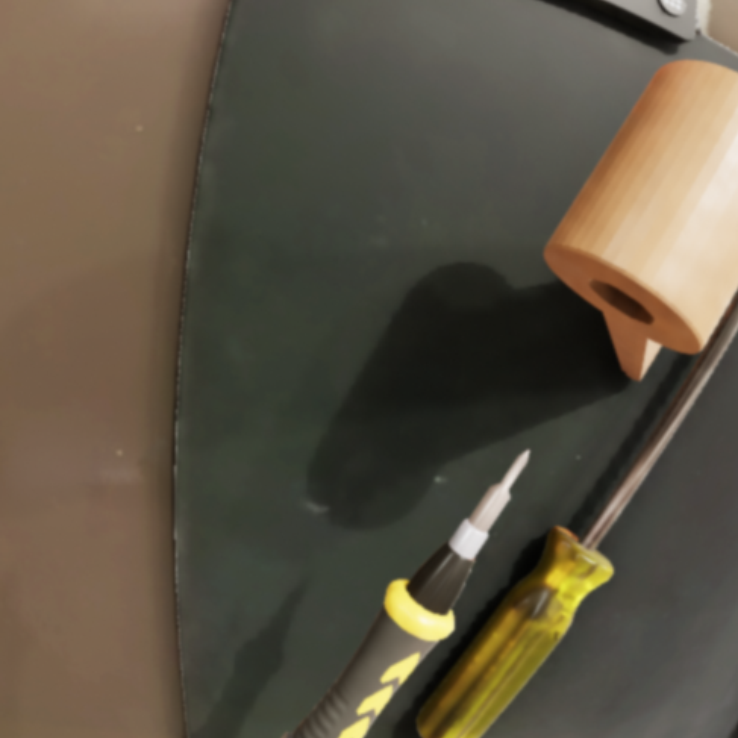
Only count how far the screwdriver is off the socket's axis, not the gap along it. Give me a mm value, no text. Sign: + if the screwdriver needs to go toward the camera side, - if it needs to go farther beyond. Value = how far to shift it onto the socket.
-1.8
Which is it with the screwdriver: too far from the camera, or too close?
Too close to the camera, 1.8 mm.
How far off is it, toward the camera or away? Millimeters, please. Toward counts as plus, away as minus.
+1.8 mm
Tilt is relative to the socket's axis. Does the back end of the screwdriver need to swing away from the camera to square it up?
No
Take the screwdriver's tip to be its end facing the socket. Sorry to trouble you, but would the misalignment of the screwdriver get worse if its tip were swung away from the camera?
No
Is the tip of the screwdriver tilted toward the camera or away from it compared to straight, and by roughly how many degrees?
Toward the camera, 2°
